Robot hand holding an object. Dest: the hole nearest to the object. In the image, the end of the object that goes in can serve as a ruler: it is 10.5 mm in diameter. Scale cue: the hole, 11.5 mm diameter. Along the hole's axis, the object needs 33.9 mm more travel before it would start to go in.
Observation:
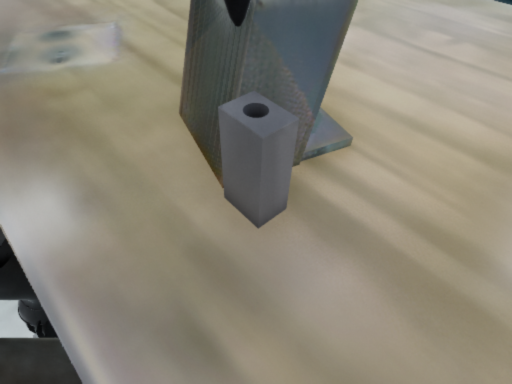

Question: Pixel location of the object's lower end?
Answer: (237, 25)
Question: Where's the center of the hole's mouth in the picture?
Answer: (256, 110)
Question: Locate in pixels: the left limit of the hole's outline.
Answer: (242, 110)
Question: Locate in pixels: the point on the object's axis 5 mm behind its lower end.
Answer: (237, 10)
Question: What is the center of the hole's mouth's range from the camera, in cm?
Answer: 14.7 cm
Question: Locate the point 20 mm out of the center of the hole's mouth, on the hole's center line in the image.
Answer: (257, 65)
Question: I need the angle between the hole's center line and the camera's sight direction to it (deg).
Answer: 57°
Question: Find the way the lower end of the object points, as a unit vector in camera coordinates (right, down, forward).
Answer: [-0.02, 0.67, 0.74]
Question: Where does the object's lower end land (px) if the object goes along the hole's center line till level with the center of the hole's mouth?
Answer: (239, 106)
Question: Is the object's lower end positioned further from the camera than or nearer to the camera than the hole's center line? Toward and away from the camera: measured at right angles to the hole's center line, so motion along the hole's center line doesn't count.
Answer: Further
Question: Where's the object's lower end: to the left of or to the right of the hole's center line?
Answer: Left
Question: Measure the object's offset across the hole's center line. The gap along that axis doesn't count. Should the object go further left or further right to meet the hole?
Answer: right
